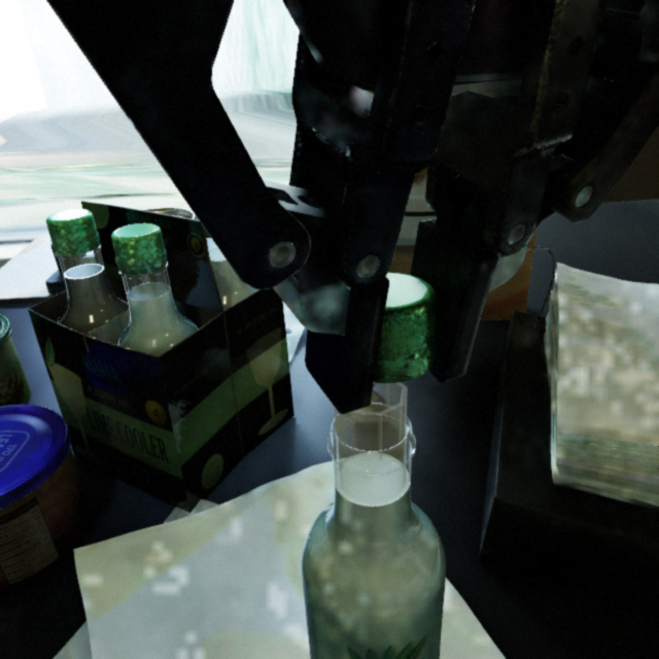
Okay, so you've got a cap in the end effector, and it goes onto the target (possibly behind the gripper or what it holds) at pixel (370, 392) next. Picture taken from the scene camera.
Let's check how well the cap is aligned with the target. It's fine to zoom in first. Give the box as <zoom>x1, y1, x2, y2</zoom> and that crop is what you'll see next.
<zoom>290, 290, 470, 470</zoom>
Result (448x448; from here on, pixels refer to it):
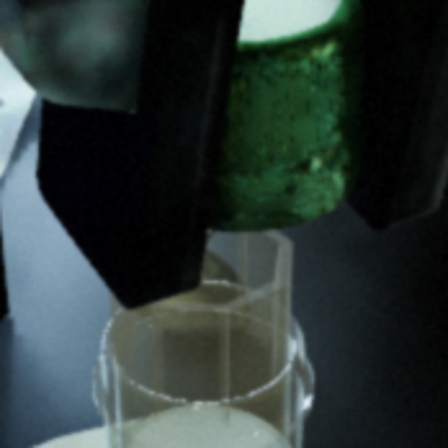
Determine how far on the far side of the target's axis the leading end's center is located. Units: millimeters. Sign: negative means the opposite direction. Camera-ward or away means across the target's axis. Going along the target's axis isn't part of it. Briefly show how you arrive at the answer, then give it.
Leading end at (238, 169), target at (200, 256)
Gap along the axis ≈ 11.9 mm
Pushed straight on, it lands at (238, 261)
Its miss has a component of 4.6 px nearer to the camera
Scale that way ≈ 5.33 px/mm
Offset = 4.6 / 5.33 = 0.9 mm
Final answer: -0.9
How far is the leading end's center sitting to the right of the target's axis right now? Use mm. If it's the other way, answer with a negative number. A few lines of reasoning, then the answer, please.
Leading end at (238, 169), target at (200, 256)
Gap along the axis ≈ 11.9 mm
Pushed straight on, it lands at (238, 261)
Its miss has a component of 38.1 px to the right
Scale that way ≈ 9.13 px/mm
Offset = 38.1 / 9.13 = 4.2 mm
Final answer: +4.2
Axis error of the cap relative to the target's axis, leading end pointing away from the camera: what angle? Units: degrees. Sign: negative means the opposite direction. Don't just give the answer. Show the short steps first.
Leading end at (238, 169)
10 mm back along its center line: (238, 84)
If it were straight, that would be at (238, 86)
The difference has a component of 1.2 px further from the camera
At about 4.71 px/mm, that's 1.2 / 4.71 = 0.3 mm
Its top leans asin(0.3 / 10) = 2° that way, so its leading end points nearer to the camera
Final answer: -2
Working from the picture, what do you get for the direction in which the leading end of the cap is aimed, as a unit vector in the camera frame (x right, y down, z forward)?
[0.05, 0.89, 0.46]
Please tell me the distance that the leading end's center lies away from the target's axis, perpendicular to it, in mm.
4.3
